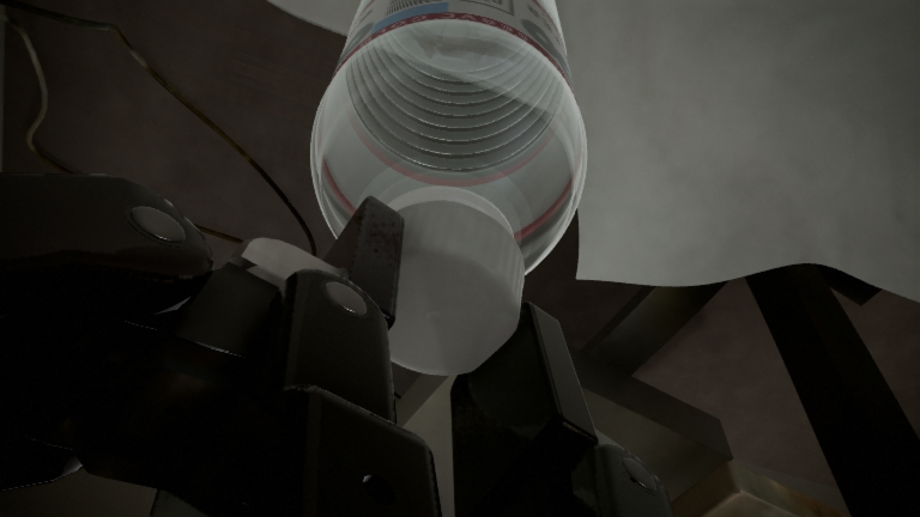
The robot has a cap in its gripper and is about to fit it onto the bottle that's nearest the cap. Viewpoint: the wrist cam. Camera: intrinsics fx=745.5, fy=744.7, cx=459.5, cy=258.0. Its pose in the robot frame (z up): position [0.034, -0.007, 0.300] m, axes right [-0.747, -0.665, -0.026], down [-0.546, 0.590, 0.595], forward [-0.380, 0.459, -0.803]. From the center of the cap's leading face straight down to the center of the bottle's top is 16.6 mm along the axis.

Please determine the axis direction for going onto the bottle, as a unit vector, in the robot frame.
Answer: [0.00, 0.00, -1.00]

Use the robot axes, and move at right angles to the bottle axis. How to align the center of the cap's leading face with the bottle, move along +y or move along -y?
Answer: +y

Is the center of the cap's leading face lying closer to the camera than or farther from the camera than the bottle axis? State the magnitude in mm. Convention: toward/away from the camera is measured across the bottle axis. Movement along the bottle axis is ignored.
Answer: 8.4 mm closer

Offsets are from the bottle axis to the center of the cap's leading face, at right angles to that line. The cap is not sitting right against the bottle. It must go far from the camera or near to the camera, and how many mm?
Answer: Far from the camera, by 8.4 mm.

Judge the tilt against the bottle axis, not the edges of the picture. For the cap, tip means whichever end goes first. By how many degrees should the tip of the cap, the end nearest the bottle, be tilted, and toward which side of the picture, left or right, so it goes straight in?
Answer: 6° to the left

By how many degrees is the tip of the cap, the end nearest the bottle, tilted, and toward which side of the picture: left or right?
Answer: 6° to the right

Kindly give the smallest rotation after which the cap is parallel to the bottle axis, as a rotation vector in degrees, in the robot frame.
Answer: [3, -5, 0]

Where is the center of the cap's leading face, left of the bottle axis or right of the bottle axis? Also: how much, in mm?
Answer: 0.7 mm right

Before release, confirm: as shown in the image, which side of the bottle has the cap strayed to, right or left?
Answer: Right

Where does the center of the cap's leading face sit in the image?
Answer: [444, 269]

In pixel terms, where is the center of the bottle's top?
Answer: [442, 251]

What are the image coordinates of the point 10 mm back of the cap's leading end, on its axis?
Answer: [436, 306]

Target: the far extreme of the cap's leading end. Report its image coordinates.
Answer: [440, 329]

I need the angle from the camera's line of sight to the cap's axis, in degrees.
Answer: 38

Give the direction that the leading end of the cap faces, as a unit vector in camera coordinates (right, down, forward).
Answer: [0.12, -0.58, 0.80]

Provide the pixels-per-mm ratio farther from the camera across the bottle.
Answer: 4.1

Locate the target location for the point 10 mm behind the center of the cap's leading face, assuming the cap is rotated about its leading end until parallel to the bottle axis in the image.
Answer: [442, 307]
